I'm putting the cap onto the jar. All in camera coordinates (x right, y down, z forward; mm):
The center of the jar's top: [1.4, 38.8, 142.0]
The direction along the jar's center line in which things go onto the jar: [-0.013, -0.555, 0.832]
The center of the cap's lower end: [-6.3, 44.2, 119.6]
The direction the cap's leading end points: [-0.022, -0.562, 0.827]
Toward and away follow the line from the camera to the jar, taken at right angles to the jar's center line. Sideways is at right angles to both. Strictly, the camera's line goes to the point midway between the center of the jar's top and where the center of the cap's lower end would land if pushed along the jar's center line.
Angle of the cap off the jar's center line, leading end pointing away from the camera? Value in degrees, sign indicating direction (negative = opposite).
-0.5
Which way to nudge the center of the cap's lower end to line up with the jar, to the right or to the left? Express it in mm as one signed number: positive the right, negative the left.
8.0
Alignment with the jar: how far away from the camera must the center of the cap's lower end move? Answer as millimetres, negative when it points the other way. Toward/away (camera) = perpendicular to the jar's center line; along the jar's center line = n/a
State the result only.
7.9
